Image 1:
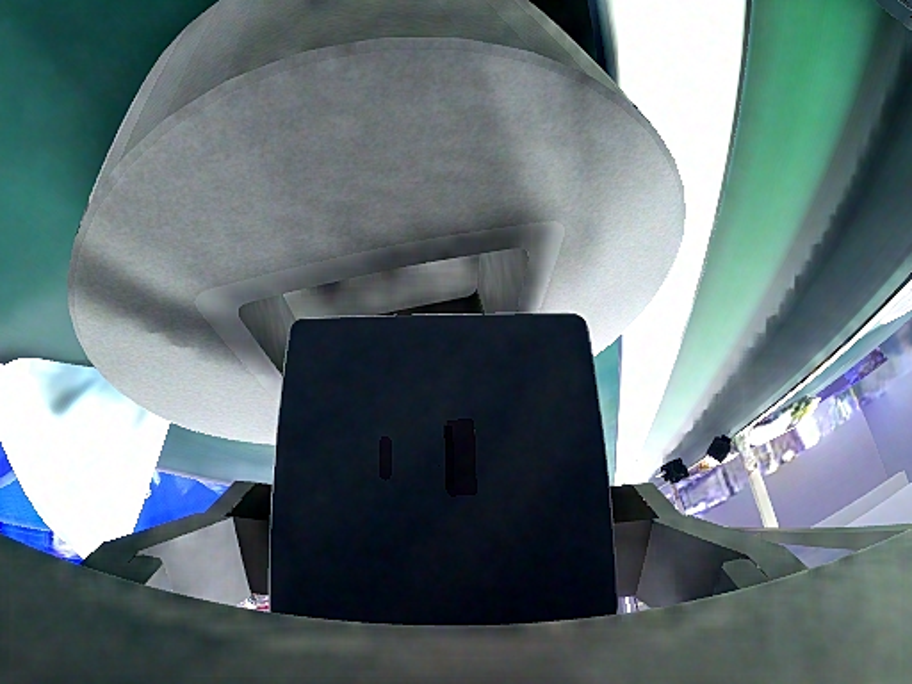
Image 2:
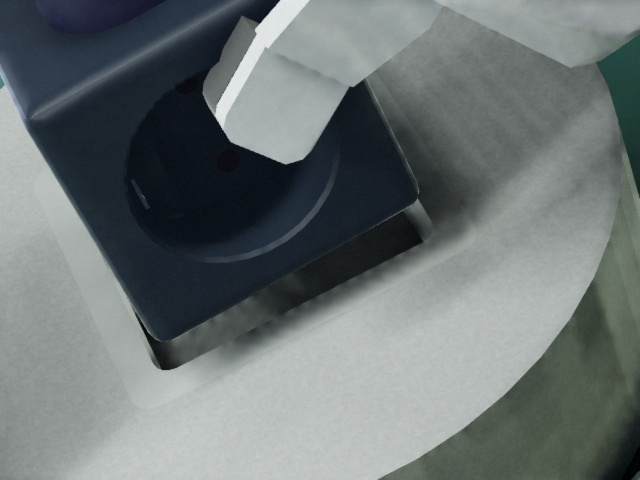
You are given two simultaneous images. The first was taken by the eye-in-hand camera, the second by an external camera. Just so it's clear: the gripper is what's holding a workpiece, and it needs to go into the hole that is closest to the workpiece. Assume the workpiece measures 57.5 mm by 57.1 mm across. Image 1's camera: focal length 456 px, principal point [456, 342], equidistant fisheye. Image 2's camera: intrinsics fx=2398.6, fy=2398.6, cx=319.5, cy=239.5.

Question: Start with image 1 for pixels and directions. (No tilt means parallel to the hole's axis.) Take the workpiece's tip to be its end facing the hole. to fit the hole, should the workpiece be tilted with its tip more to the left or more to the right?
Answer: left
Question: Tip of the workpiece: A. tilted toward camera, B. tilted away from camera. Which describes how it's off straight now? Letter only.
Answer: A
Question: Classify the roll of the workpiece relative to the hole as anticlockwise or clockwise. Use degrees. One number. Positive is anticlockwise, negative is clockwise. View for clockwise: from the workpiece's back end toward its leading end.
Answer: +1
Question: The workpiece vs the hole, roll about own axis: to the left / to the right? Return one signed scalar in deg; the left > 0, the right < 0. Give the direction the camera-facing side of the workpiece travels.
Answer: +1
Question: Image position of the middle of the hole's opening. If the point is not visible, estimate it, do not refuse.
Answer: [396, 346]
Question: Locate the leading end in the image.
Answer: [440, 364]
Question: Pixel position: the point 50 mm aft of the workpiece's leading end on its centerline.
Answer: [444, 582]
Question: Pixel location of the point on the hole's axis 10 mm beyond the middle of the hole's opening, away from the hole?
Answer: [403, 383]
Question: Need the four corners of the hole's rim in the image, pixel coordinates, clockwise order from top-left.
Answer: [230, 305], [532, 244], [500, 371], [310, 412]
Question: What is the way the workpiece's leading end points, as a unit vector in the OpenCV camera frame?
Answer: [-0.03, -0.90, 0.43]
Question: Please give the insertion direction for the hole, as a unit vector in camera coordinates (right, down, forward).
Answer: [-0.24, -0.86, 0.45]
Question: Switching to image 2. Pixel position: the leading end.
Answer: [253, 210]
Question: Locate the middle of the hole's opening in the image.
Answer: [246, 206]
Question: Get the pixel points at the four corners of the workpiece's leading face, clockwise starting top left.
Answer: [99, 214], [332, 83], [423, 206], [167, 351]
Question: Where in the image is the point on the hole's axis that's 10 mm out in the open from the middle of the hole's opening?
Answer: [231, 174]
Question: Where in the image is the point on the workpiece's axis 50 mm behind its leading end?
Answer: [144, 9]
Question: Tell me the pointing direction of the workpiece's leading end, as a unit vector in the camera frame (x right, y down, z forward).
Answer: [0.39, 0.73, 0.56]
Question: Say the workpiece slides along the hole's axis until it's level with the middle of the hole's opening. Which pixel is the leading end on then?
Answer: [265, 235]
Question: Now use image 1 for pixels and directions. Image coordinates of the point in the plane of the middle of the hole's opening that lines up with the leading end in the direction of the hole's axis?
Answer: [433, 337]
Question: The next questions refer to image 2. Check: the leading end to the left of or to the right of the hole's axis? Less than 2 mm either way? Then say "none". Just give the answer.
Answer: none
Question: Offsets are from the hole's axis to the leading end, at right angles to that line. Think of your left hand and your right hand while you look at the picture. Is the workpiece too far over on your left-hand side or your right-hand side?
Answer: It's too far over on the right-hand side.
